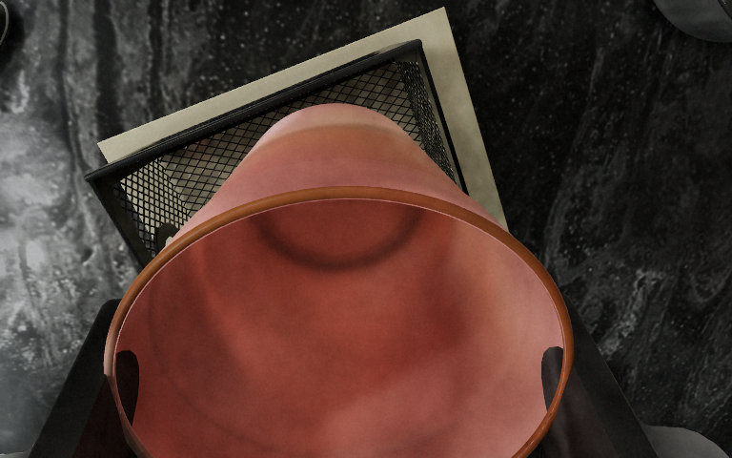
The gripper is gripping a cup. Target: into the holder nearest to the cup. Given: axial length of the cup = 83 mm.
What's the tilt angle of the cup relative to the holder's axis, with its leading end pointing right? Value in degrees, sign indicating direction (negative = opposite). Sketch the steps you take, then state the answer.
Leading end at (336, 192)
50 mm back along its center line: (340, 284)
If it were straight, that would be at (344, 253)
The difference has a component of 4.3 px left
At about 4.56 px/mm, that's 4.3 / 4.56 = 0.9 mm
Its tail end leans asin(0.9 / 50) = 1° that way, so its leading end points right
Answer: 1
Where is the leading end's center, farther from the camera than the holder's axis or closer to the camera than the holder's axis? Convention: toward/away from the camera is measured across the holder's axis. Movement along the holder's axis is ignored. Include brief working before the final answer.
Leading end at (336, 192), holder at (313, 247)
Gap along the axis ≈ 5.1 mm
Pushed straight in, it lands at (336, 188)
Its miss has a component of 58.4 px closer to the camera
Scale that way ≈ 2.87 px/mm
Offset = 58.4 / 2.87 = 20.3 mm
Answer: Closer
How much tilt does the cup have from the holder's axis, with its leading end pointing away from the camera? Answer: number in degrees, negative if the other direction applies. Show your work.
If it were straight, the cup would be seen about 15° from end-on
It's seen about 24° from end-on
Its tail end leans 24 - 15 = 9° farther from the camera, so its leading end points closer to the camera
Answer: -9
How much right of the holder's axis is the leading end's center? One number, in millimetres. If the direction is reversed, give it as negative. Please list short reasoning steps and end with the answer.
Leading end at (336, 192), holder at (313, 247)
Gap along the axis ≈ 5.1 mm
Pushed straight in, it lands at (336, 188)
Its miss has a component of 24.8 px right
Scale that way ≈ 3.03 px/mm
Offset = 24.8 / 3.03 = 8.2 mm
Answer: 8.2
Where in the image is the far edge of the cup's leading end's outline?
(338, 266)
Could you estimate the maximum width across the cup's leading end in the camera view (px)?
178
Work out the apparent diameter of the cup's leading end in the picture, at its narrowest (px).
163
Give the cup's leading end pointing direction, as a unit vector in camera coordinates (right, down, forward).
[-0.07, -0.48, 0.88]
